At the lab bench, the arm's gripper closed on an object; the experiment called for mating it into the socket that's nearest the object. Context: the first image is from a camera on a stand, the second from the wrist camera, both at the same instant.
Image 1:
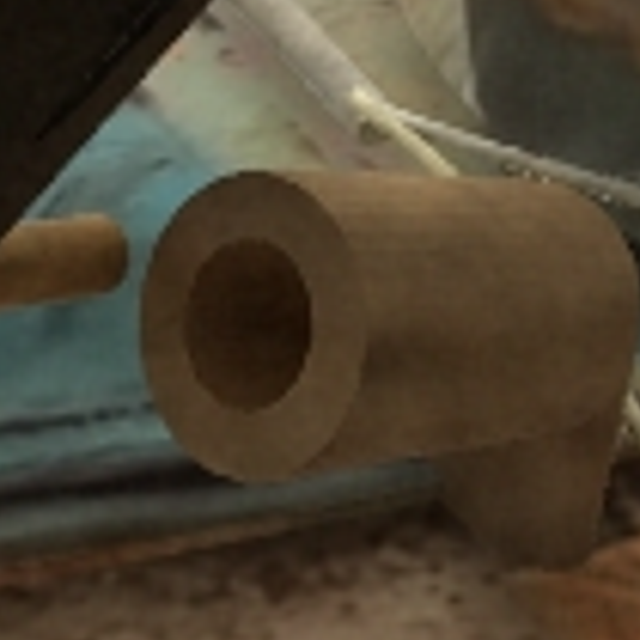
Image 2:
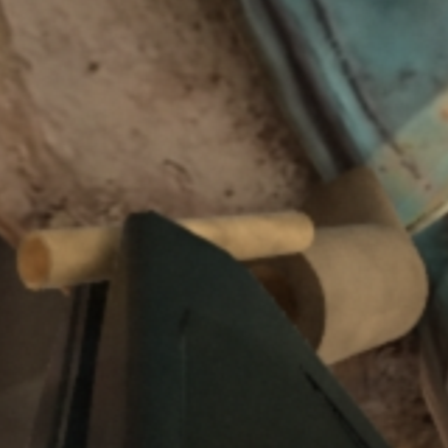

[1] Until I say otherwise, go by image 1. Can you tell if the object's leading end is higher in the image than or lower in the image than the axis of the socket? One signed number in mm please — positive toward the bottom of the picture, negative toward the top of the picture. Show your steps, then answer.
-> Leading end at (100,254), socket at (246,323)
Gap along the axis ≈ 1.6 mm
Pushed straight in, it lands at (120,253)
Its miss has a component of 74.4 px toward the top of the picture
Scale that way ≈ 17.77 px/mm
Offset = 74.4 / 17.77 = 4.2 mm
Answer: -4.2
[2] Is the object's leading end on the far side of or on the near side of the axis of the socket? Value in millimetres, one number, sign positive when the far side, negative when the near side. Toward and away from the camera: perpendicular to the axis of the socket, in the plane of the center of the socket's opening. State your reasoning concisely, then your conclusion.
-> Image 1: leading end at (100,254), socket at (246,323)
Image 2: leading end at (297,231), socket at (263,307)
Let g be the gap along the axis, d the offset away from image 1's camera, and s the offset downward in image 1
s ≈ -4.2 mm
In image 1 it looks 8.4 mm out along the axis: 0.66 g + 0.75 d + 0.02 s = 8.4
In image 2 it looks -5.6 mm out along the axis: 0.55 g - 0.34 d + 0.76 s = -5.6
Solving: g = 1.7 mm, d = 9.8 mm
Answer: 9.8
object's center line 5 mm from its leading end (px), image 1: (38,262)
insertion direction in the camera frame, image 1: [0.57, 0.16, 0.81]
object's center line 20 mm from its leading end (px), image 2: (174,245)
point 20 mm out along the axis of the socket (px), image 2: (152,332)
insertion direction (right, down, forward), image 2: [0.55, 0.10, 0.83]
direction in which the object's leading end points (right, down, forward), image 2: [0.62, 0.08, 0.78]
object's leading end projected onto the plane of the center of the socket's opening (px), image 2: (304,230)
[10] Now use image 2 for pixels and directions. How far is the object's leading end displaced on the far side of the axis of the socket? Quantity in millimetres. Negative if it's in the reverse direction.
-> -7.3
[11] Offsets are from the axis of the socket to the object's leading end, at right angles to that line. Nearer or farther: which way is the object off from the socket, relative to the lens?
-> Nearer
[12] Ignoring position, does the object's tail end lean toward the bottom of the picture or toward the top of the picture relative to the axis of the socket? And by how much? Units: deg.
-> 0°
